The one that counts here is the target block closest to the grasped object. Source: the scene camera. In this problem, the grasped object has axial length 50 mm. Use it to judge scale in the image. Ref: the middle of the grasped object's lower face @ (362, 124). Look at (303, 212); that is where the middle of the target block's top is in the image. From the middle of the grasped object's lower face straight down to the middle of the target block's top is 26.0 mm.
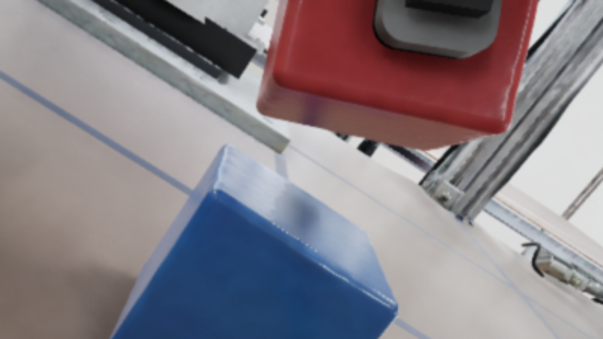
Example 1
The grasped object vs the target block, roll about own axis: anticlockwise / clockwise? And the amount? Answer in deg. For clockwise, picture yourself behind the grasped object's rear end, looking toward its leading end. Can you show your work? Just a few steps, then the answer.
Across its leading end, its midline runs from (261, 102) to (463, 147)
Matched to the target block, that would run from (262, 101) to (461, 147)
So it's rolled about 2° clockwise
Final answer: clockwise, 2°
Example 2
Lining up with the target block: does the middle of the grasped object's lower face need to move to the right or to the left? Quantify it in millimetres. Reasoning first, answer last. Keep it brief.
Leading end at (362, 124), target block at (303, 212)
Gap along the axis ≈ 26.0 mm
Pushed straight on, it lands at (299, 211)
Its miss has a component of 3.9 px to the left
Scale that way ≈ 4.06 px/mm
Offset = 3.9 / 4.06 = 1.0 mm
Final answer: right, 1.0 mm
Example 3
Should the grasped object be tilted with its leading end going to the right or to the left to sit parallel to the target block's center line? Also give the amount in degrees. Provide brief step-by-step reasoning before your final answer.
Leading end at (362, 124)
10 mm back along its center line: (371, 83)
If it were straight, that would be at (387, 88)
The difference has a component of 16.9 px to the left
At about 4.32 px/mm, that's 16.9 / 4.32 = 3.9 mm
Its rear end leans asin(3.9 / 10) = 23° that way, so its leading end points to the right
Final answer: left, 23°
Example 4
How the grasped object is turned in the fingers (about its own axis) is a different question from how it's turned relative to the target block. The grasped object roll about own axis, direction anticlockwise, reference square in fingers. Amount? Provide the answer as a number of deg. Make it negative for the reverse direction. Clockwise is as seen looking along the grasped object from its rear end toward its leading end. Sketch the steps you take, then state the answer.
Across its leading end, its midline runs from (261, 102) to (463, 147)
Square in the fingers, that would run from (261, 101) to (462, 147)
So it's rolled about 2° clockwise
Final answer: -2
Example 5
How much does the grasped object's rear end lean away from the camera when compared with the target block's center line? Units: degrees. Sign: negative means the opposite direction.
15
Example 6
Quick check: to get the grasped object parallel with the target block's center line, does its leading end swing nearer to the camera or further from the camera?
further
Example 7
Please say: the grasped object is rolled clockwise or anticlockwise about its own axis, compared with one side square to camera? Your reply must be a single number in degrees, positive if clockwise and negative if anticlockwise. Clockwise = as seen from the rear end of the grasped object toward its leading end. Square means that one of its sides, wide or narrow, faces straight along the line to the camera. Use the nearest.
-12
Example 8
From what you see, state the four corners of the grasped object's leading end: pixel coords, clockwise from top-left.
(271, 83), (511, 136), (428, 154), (254, 115)
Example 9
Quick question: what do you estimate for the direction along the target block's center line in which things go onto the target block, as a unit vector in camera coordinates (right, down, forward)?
[-0.52, 0.80, 0.29]
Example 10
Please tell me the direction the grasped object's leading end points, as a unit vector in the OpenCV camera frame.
[-0.22, 0.98, -0.02]
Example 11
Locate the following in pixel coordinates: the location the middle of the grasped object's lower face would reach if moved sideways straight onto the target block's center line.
(365, 126)
